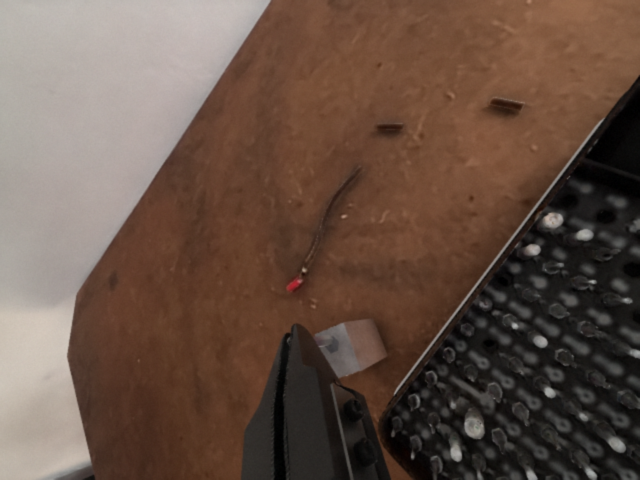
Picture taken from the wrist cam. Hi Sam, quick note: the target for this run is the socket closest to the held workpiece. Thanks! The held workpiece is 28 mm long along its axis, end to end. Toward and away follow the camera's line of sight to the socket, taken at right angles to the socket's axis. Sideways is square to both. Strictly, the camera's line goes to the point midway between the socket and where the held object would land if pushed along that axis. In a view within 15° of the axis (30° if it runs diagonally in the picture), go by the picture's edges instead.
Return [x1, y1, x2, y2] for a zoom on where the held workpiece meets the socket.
[300, 300, 400, 400]
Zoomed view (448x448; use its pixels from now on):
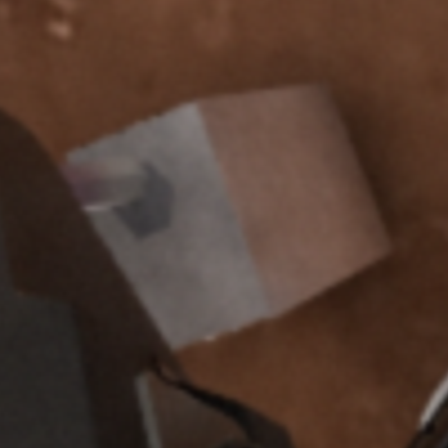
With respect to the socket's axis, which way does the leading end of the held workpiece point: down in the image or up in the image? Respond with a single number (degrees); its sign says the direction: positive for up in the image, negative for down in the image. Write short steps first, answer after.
Leading end at [126, 180]
10 mm back along its center line: [78, 187]
If it were straight, that would be at [79, 191]
The difference has a component of 4.9 px up in the image
At about 11.34 px/mm, that's 4.9 / 11.34 = 0.4 mm
Its back end leans asin(0.4 / 10) = 2° that way, so its leading end points down in the image
Answer: -2
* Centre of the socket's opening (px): [142, 198]
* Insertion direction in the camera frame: [0.47, 0.19, 0.86]
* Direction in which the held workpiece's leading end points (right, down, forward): [0.47, 0.23, 0.85]
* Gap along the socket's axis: 2.5 mm
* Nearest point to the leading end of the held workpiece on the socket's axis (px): [131, 201]
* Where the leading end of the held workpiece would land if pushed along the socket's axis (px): [137, 178]
